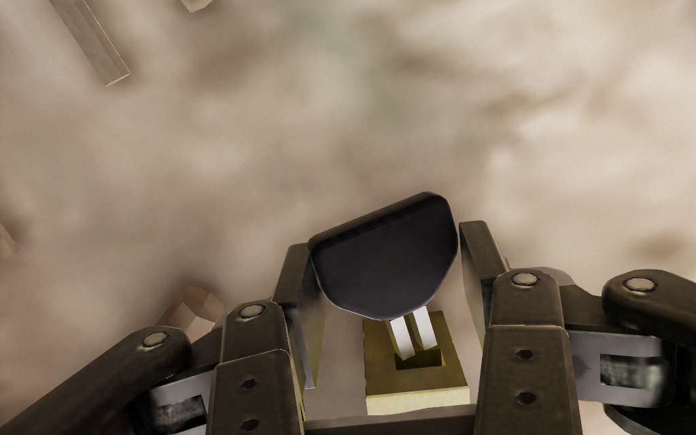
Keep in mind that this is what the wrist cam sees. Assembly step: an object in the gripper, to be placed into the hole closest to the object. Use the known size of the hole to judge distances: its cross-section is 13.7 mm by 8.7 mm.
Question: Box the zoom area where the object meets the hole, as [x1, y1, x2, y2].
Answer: [310, 240, 490, 420]
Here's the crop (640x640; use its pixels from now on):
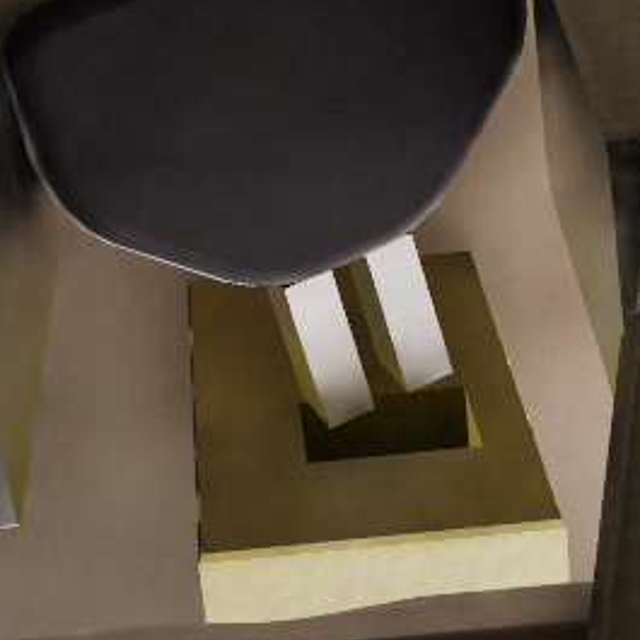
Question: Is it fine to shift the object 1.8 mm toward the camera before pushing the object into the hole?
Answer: No. Tilt the object's tail end 10.7° right, pivoting on its leading end. Turn it 17.0° clockwise, as seen from its tail end. Then make that move, and push it straight in.
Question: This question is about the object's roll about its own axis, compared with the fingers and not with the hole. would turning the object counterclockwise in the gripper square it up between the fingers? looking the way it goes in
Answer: no
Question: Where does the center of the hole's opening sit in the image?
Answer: [387, 423]
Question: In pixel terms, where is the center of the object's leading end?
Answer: [377, 384]
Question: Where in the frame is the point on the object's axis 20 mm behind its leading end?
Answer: [308, 168]
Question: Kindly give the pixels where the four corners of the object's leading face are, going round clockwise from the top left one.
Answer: [302, 395], [421, 341], [453, 372], [329, 429]
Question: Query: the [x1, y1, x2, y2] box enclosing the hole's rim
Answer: [298, 386, 482, 463]
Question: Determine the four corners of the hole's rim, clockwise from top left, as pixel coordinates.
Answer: [298, 403], [464, 386], [482, 445], [307, 463]
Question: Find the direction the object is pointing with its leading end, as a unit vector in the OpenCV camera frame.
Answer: [0.30, 0.91, 0.29]
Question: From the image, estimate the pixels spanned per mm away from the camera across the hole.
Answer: 7.0
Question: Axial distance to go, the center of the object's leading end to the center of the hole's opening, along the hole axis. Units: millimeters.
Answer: 2.6 mm
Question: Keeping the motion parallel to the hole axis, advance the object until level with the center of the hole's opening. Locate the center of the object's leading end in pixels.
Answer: [379, 412]
